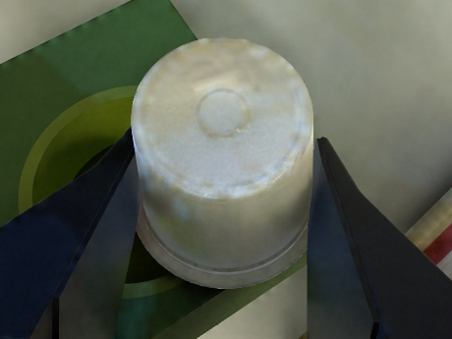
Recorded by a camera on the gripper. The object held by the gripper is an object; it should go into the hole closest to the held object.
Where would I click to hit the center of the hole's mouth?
(133, 183)
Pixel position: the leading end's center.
(228, 189)
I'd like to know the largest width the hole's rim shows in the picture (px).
203 px
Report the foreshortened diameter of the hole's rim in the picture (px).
183 px
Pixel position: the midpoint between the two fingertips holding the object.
(235, 149)
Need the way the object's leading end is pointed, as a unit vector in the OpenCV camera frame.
[-0.06, 0.46, 0.88]
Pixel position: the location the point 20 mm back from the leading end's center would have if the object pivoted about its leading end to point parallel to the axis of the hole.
(225, 160)
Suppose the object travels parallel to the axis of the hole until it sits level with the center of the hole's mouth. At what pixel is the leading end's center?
(228, 193)
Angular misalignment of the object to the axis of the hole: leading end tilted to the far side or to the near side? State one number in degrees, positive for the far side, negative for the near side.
-1
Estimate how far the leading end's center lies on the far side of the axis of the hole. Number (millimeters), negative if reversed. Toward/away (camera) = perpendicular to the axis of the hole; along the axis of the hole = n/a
-10
